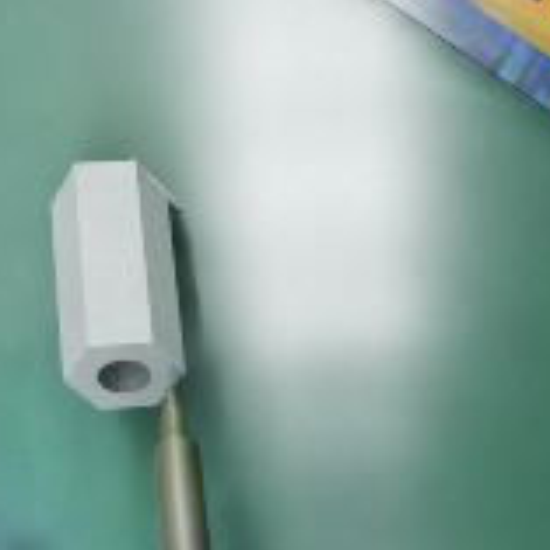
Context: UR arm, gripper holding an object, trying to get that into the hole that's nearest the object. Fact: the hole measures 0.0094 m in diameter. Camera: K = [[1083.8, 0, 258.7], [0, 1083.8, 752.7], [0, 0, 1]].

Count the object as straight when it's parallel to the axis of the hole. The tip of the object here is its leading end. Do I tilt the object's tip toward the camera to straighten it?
No.
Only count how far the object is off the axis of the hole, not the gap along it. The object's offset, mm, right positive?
8 mm
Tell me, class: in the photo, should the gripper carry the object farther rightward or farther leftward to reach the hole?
It should carry it farther leftward.
